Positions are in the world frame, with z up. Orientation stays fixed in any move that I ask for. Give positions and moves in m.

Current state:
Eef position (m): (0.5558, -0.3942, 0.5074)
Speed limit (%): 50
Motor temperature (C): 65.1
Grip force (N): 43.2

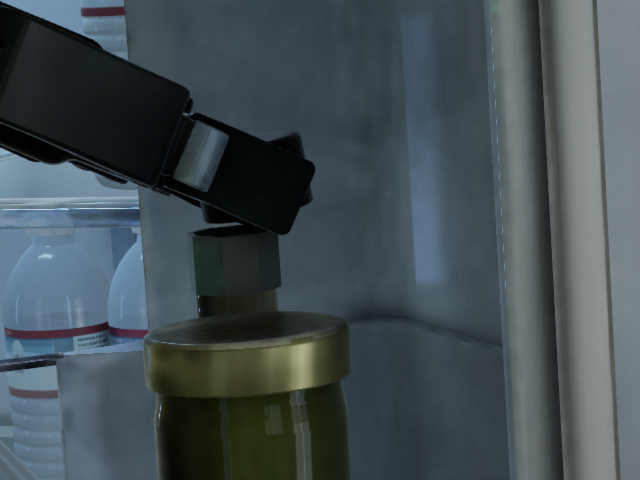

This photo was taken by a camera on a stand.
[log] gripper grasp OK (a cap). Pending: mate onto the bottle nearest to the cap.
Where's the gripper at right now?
(0.5558, -0.3942, 0.5074)
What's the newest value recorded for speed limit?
50%
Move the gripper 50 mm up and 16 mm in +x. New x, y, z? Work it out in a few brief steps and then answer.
Now at (0.5558, -0.3942, 0.5074)
Move by (0.0160, 0.0000, 0.0500)
x: 0.5558 + 0.0160 = 0.5718
y: -0.3942 + 0.0000 = -0.3942
z: 0.5074 + 0.0500 = 0.5574
Answer: (0.5718, -0.3942, 0.5574)
